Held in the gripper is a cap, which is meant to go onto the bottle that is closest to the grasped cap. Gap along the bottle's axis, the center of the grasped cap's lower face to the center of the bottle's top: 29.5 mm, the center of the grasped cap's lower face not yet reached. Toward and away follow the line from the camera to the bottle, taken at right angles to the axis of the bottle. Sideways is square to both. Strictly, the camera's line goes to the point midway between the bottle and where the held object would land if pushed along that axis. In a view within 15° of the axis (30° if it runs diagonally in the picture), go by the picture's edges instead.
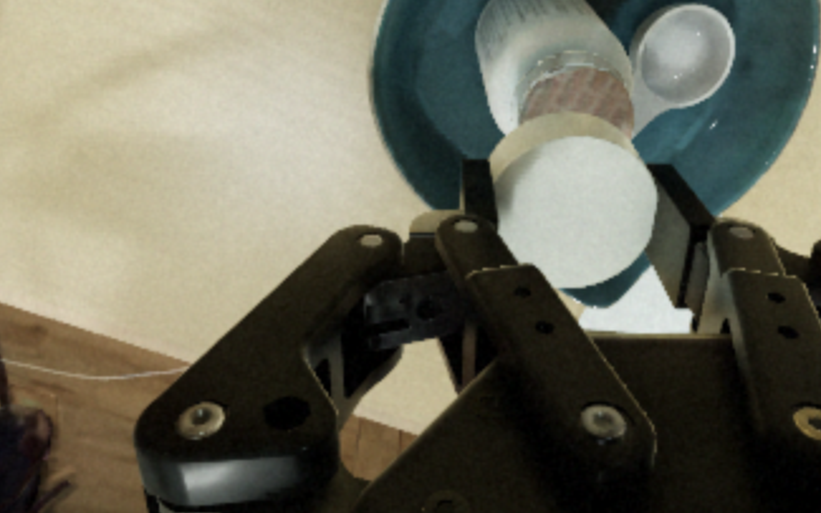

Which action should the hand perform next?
Tilt the cap's tail end 6° away from the camera, pivoting on its leading end. Move the cap 11.6 mm right. Then slide it straight on.

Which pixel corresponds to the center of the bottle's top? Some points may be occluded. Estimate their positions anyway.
[578, 123]

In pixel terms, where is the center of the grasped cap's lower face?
[561, 187]

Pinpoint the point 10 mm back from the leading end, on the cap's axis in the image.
[567, 204]

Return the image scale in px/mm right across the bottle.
3.3

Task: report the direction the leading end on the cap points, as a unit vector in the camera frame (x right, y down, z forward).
[-0.02, -0.41, 0.91]

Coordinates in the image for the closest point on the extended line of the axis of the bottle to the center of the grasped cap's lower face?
[601, 171]

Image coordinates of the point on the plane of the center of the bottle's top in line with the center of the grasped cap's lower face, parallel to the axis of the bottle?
[543, 137]

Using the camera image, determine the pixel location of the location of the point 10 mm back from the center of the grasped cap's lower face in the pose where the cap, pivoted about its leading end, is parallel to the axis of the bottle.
[569, 207]

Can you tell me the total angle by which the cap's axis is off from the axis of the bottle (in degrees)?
6°
